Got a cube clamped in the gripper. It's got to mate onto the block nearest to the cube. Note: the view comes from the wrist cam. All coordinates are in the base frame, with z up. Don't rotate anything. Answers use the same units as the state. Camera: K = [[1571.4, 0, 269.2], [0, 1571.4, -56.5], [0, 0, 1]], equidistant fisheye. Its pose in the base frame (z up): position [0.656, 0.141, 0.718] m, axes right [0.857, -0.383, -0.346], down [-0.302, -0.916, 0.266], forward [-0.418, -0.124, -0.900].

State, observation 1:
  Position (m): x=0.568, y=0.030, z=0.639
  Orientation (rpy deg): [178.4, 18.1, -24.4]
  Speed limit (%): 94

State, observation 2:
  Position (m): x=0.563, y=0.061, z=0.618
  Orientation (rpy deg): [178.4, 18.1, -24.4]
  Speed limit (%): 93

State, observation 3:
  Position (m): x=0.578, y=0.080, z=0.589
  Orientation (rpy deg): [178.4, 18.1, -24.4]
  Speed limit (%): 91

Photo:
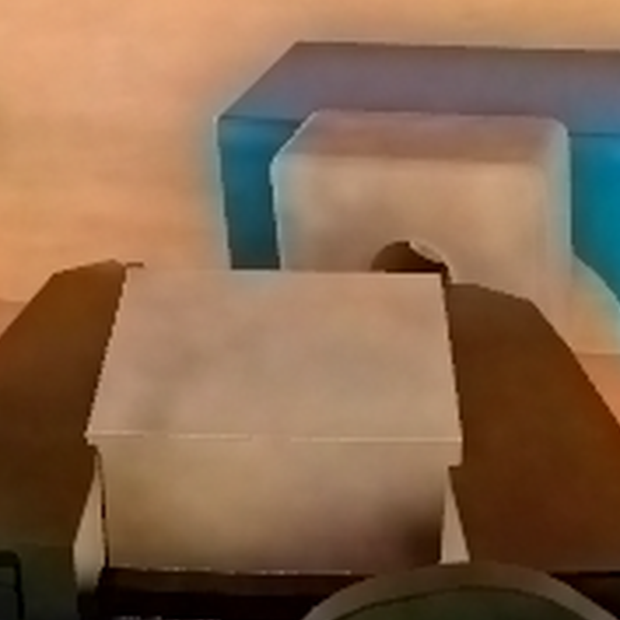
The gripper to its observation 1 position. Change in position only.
x=-0.010, y=-0.050, z=0.050
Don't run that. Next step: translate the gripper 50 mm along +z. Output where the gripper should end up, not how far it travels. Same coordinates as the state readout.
x=0.578, y=0.080, z=0.639
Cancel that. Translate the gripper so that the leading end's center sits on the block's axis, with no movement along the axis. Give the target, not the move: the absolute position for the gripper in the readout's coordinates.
x=0.586, y=0.080, z=0.589
